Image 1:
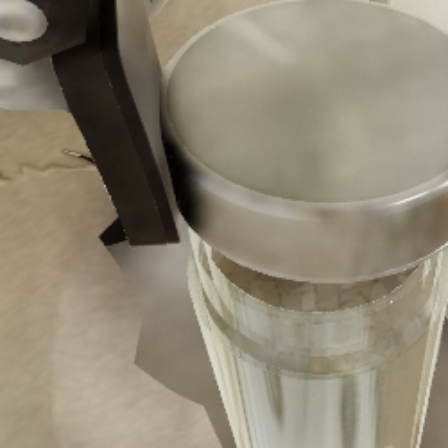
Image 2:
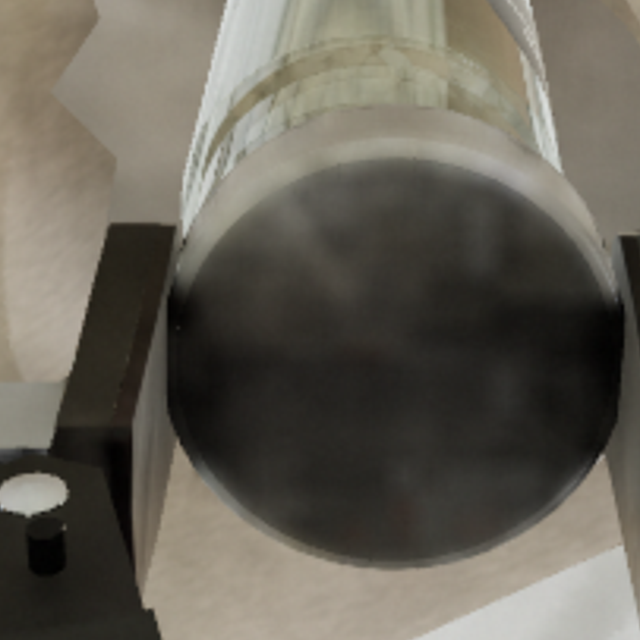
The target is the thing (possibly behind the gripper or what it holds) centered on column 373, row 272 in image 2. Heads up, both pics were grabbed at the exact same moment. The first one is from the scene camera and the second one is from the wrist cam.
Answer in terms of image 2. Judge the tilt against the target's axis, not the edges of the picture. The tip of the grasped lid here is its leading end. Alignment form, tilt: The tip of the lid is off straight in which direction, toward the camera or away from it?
The tip is off straight by 7.5° away from the camera.
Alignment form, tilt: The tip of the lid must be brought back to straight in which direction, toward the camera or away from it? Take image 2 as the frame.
The tip must be brought back 7.5° toward the camera.
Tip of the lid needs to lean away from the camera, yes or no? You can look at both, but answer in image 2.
No
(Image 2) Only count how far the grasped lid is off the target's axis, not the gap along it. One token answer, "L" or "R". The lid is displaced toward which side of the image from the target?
R
